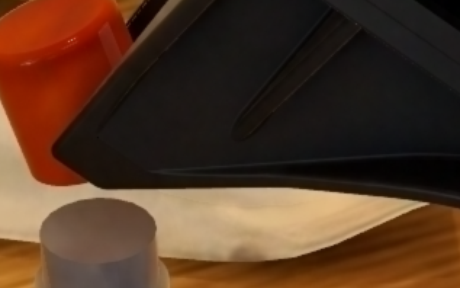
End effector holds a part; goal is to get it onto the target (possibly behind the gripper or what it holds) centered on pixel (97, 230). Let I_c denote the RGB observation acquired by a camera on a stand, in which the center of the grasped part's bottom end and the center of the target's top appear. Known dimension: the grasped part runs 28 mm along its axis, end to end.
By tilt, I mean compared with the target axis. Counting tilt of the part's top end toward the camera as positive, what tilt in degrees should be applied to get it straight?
6°
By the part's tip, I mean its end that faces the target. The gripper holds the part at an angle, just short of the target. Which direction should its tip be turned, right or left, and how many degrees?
Left, 17 degrees
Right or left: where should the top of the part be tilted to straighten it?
right
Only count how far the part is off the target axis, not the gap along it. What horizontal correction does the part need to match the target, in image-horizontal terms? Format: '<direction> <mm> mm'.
left 1.0 mm
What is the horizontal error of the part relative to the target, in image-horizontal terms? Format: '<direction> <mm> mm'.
right 1.0 mm
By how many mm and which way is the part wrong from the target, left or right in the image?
1.0 mm right
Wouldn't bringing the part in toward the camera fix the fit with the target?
Yes
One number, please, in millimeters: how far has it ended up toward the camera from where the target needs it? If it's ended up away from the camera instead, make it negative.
-3.5 mm
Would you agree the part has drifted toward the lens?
No
